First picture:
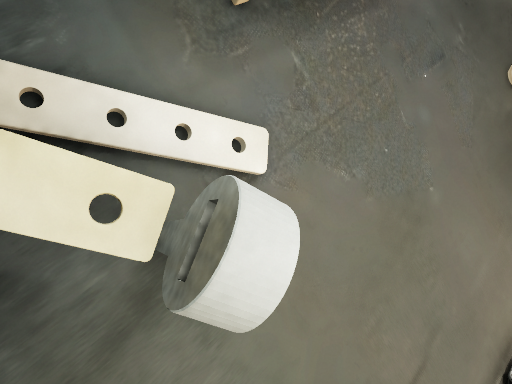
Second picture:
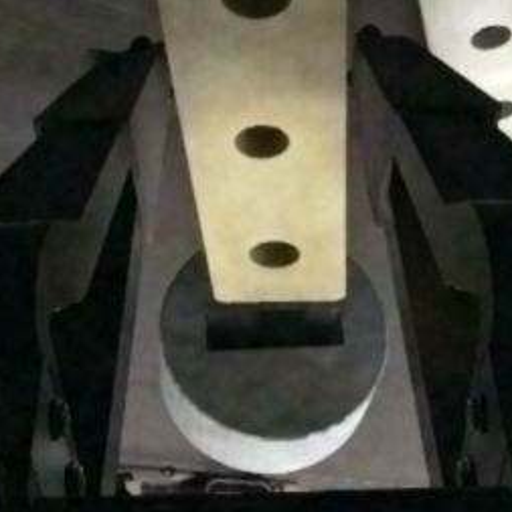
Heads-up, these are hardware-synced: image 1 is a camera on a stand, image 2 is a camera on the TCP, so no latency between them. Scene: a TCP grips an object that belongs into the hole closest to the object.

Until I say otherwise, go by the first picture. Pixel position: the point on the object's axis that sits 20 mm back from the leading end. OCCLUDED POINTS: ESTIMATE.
(103, 206)
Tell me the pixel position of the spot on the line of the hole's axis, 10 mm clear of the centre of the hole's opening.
(171, 227)
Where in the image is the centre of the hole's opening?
(197, 238)
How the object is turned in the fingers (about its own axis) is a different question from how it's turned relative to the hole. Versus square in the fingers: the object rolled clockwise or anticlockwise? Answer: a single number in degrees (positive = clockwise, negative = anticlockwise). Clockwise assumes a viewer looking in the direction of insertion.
1.8
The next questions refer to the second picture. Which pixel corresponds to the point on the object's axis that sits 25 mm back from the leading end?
(275, 225)
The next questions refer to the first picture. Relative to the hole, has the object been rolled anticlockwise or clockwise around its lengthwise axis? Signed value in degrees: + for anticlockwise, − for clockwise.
-4.3
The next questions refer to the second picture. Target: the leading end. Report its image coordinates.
(280, 289)
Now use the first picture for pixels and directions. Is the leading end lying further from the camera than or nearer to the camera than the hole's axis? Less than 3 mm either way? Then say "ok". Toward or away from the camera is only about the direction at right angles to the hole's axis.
further
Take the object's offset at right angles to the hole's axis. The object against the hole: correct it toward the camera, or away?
toward the camera
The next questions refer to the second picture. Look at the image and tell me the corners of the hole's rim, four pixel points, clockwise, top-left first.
(204, 312), (340, 307), (344, 345), (207, 351)
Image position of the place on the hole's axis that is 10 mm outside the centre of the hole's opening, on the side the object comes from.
(278, 310)
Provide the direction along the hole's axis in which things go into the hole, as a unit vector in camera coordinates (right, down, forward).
[-0.04, 0.46, 0.89]
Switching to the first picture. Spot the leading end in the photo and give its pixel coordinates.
(163, 223)
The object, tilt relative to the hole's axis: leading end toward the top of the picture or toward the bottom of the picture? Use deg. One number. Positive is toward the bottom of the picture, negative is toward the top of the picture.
-7.7
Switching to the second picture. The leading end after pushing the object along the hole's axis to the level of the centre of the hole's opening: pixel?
(275, 312)
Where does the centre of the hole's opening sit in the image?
(274, 328)
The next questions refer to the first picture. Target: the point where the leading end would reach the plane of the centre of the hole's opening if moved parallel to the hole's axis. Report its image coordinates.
(194, 236)
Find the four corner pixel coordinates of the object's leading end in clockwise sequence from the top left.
(173, 187), (176, 186), (152, 262), (149, 260)
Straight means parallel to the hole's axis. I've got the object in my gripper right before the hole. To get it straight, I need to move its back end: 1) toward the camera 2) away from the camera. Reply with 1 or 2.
1
